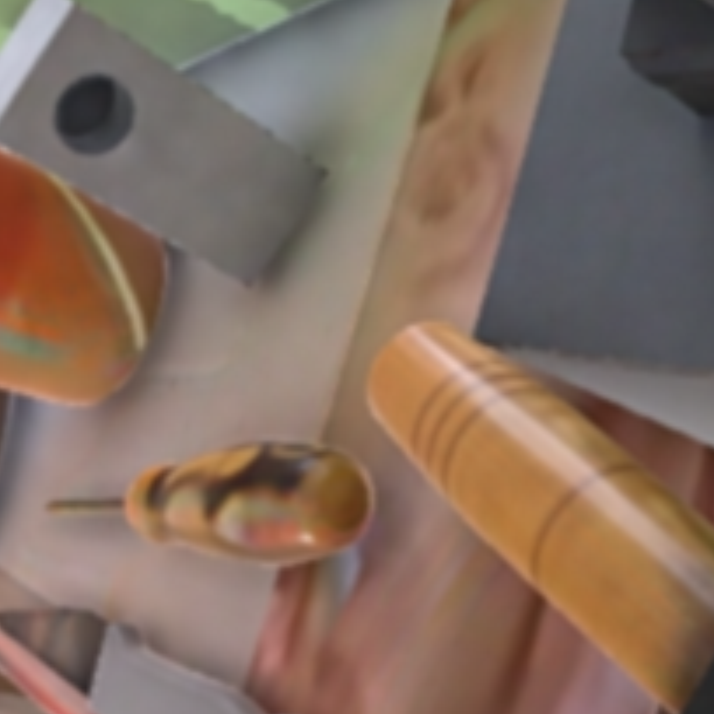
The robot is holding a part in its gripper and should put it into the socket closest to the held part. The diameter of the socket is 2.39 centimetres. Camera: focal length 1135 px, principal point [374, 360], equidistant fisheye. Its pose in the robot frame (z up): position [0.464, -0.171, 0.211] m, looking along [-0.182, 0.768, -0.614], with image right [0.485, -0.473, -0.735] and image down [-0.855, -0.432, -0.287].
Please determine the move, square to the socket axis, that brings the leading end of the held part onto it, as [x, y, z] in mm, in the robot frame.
[-1.5, 0.0, 14.1]
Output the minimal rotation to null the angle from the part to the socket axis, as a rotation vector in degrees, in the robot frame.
[2, 0, 0]
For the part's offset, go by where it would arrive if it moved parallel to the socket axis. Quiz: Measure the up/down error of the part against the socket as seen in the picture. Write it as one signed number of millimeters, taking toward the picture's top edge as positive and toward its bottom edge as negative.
-6.5 mm
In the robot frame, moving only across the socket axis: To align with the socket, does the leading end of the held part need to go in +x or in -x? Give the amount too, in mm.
1.5 mm -x
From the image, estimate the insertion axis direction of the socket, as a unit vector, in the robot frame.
[0.00, 1.00, 0.00]
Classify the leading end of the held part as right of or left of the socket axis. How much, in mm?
12.6 mm right
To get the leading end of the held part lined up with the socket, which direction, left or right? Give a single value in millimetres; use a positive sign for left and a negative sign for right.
12.6
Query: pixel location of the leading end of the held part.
[420, 376]
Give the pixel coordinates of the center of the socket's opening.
[94, 115]
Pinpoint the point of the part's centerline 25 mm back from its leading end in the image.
[498, 446]
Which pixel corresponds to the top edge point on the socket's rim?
[91, 74]
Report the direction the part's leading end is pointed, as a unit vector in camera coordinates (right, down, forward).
[-0.45, -0.42, 0.79]
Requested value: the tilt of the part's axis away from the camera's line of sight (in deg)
41
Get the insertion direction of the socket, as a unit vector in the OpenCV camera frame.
[-0.47, -0.43, 0.77]
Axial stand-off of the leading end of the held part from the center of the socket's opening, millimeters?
Can't tell exactly from this far: about 133 to 167 mm. A closer look would help.
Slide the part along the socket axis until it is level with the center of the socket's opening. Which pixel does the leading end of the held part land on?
[138, 129]
